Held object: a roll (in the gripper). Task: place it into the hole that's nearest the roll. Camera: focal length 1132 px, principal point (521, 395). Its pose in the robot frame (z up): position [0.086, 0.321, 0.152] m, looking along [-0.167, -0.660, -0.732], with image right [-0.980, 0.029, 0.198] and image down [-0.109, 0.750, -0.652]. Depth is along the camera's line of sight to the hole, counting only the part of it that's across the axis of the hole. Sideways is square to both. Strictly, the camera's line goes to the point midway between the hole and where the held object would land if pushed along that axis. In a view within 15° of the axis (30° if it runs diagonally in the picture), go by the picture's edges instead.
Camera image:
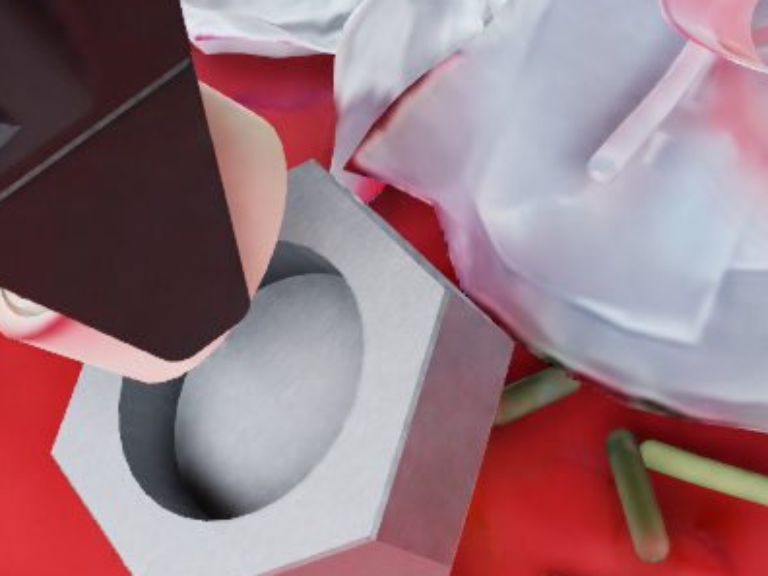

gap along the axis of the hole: 6.5 mm
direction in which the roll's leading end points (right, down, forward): [0.61, 0.27, 0.75]
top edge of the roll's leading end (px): (257, 115)
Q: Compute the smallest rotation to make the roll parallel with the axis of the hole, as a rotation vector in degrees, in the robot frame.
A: [0, -13, 6]
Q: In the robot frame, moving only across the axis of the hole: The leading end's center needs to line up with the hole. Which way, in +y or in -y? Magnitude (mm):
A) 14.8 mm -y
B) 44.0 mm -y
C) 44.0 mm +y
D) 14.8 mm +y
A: D
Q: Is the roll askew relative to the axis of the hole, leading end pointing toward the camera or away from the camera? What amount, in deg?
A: toward, 12.6 degrees
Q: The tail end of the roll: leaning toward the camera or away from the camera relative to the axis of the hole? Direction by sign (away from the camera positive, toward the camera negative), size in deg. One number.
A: 12.6
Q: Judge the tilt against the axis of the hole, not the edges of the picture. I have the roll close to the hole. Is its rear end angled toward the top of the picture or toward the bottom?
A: Bottom
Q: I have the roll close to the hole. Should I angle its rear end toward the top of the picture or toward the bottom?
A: Top
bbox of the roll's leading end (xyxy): [109, 114, 293, 384]
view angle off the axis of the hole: 42.1 degrees
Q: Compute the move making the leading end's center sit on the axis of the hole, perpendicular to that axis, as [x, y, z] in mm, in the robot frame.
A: [-3.1, 14.8, -4.5]
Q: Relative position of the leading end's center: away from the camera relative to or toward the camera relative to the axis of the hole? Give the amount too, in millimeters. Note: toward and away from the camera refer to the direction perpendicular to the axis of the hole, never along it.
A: away, 10.7 mm
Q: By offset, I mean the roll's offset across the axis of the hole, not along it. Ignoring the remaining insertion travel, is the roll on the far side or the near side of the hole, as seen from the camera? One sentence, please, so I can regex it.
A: It is on the far side.
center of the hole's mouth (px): (235, 375)
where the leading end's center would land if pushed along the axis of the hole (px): (227, 267)
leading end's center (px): (195, 247)
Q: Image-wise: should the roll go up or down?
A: Down
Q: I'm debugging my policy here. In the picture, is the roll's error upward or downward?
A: Upward
